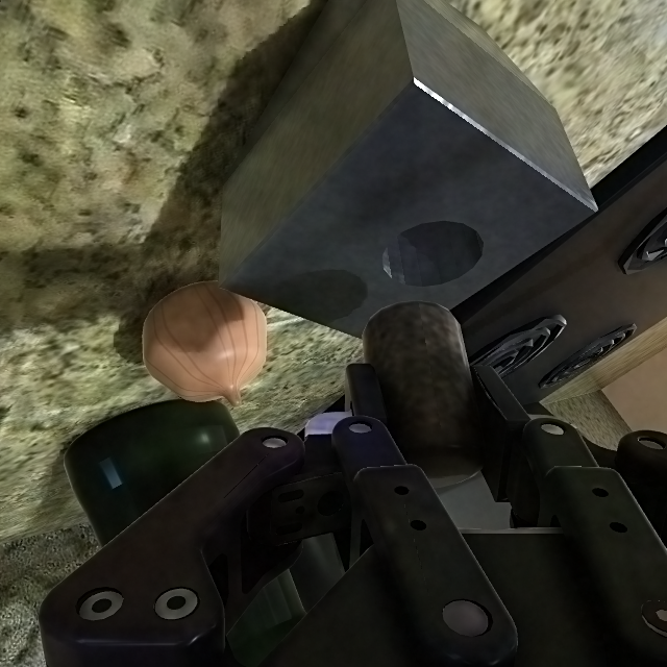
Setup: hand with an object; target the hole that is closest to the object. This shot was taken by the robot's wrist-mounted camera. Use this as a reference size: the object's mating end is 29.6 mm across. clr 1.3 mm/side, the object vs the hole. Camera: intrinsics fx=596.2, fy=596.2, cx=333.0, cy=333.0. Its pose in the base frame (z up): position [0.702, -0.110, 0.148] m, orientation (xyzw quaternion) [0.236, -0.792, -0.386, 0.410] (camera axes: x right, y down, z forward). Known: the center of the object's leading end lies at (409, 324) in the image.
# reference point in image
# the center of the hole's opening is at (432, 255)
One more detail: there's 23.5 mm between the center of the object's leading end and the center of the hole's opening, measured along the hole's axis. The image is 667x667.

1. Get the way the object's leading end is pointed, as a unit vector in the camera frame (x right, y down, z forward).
[-0.04, -0.82, 0.57]

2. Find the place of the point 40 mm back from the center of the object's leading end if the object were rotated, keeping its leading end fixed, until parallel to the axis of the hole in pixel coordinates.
(429, 448)

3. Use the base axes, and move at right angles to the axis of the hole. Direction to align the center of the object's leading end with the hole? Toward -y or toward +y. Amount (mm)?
-y, 9.8 mm

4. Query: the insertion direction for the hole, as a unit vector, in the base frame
[-0.36, -0.22, -0.90]

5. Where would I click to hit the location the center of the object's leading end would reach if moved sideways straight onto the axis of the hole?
(444, 315)

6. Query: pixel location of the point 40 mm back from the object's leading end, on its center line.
(426, 445)

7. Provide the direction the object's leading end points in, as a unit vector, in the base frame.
[-0.41, -0.22, -0.89]

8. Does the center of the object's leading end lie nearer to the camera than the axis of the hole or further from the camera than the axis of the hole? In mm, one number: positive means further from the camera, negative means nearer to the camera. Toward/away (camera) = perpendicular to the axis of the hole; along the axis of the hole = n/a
+1.2

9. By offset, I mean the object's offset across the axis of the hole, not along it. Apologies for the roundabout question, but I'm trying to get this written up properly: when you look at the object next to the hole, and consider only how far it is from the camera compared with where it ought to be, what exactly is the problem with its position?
It's too far from the camera

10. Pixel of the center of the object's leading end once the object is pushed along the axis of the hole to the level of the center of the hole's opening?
(399, 264)

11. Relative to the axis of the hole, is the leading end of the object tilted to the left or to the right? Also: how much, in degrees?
right, 1.1°

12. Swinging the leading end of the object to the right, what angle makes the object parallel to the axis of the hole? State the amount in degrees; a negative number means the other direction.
-1.1

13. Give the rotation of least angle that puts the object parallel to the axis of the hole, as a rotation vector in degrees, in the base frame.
[0, -3, 1]

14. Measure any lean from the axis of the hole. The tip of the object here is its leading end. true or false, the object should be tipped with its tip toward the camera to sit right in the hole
true

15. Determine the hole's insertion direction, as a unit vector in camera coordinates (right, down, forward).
[-0.07, -0.84, 0.54]

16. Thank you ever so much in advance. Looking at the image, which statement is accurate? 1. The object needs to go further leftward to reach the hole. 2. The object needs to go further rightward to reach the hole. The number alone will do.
2

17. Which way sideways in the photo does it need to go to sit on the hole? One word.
right

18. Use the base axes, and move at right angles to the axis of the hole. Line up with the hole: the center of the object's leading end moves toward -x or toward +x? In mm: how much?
-x, 3.3 mm
